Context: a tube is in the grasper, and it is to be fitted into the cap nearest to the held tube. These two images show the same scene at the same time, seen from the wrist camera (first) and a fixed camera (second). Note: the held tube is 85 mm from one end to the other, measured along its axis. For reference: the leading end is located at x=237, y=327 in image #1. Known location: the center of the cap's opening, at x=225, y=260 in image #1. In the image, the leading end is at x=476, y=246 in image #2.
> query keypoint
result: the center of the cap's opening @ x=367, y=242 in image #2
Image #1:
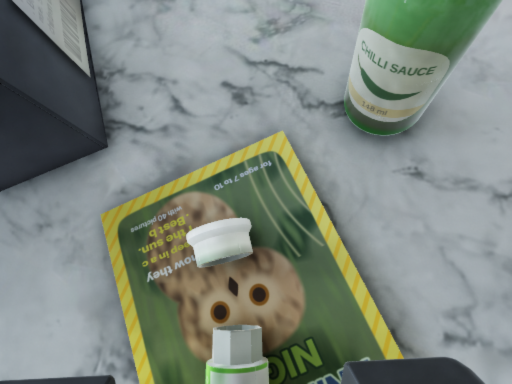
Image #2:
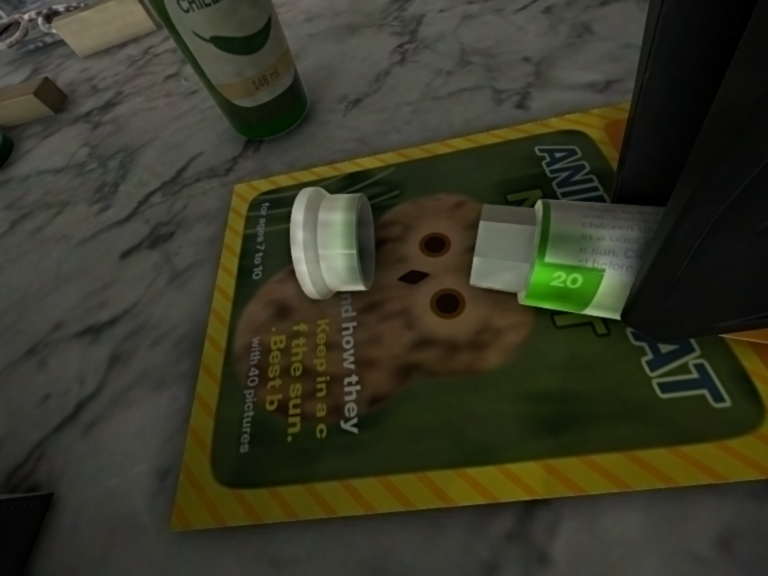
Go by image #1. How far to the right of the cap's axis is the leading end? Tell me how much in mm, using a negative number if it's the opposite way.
-2

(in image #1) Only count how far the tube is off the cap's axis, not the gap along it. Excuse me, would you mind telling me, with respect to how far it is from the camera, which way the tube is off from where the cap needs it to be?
Too far from the camera

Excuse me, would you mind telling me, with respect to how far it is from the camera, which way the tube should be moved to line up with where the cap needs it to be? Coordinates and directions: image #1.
Nearer the camera

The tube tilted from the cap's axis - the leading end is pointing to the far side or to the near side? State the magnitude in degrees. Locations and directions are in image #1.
Far side, 0.1°

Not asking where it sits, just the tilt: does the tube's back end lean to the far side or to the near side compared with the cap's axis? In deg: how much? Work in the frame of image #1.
Near side, 0.1°

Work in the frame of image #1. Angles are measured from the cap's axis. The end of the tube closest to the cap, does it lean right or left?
It leans right.

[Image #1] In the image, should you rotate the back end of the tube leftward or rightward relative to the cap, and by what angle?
Rightward, 13.3°
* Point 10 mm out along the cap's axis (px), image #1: x=230, y=279
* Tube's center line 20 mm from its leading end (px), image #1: x=237, y=375
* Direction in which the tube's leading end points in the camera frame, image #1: [-0.03, -0.94, 0.33]
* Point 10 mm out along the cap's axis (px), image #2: x=399, y=241
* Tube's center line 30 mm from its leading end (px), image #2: x=594, y=260
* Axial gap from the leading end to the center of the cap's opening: 32 mm
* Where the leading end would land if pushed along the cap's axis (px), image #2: x=367, y=250
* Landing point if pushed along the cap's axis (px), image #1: x=222, y=261
